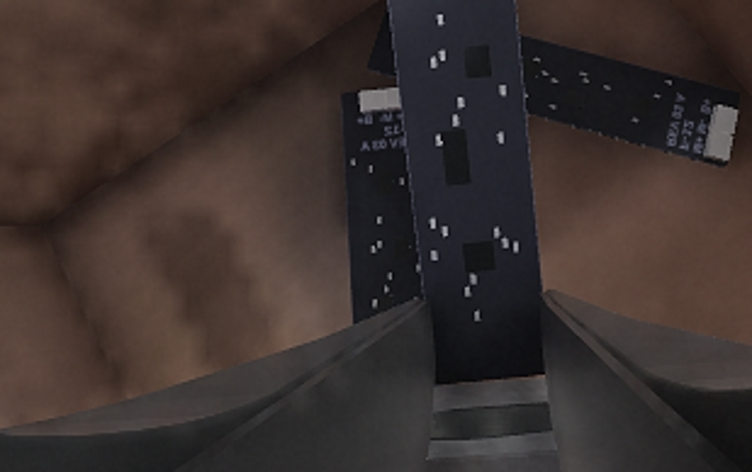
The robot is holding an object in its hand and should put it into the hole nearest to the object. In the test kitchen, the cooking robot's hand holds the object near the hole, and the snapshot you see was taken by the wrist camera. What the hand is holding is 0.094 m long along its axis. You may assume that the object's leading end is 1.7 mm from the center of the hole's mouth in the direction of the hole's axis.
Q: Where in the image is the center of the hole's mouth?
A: (497, 421)
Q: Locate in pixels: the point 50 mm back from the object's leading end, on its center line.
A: (462, 88)
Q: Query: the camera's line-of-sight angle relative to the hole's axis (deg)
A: 56 degrees
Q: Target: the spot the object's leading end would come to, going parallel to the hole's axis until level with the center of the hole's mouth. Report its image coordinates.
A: (493, 388)
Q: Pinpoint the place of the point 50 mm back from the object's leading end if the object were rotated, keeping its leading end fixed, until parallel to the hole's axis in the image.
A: (467, 86)
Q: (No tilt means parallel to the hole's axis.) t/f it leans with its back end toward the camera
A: true
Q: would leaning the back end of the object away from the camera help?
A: yes
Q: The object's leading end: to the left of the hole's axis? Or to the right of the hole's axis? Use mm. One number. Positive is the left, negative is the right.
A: 0.3
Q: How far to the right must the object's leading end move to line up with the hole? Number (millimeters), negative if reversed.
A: 0.3
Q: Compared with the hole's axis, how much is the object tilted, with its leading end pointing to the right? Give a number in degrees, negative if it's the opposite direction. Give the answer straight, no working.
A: 1
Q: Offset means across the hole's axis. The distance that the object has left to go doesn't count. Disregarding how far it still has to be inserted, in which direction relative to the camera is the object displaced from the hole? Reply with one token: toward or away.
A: away
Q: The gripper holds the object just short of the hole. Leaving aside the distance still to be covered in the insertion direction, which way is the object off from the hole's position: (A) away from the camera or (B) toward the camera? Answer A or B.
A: A
